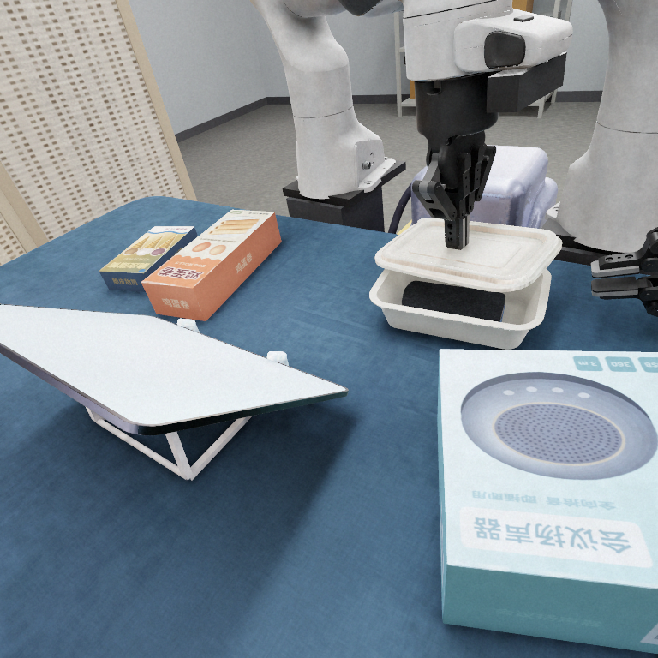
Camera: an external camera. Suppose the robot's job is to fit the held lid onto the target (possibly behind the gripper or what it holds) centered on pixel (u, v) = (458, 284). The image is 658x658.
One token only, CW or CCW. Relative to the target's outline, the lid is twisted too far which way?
CW

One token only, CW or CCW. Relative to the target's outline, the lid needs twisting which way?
CCW

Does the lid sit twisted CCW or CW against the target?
It sits twisted 15° CW.

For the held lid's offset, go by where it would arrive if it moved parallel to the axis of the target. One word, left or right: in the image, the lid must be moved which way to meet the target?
left

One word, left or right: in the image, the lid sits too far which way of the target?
right

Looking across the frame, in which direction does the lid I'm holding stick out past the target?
To the right.

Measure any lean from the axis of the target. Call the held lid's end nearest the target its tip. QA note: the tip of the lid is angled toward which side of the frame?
Right

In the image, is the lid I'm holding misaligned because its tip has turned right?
Yes

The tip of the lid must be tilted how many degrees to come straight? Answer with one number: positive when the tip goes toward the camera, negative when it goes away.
-2°

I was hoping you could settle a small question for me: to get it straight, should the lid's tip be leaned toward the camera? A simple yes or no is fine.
No

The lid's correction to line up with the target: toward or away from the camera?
Toward

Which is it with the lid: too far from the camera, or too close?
Too far from the camera, 28.6 mm.
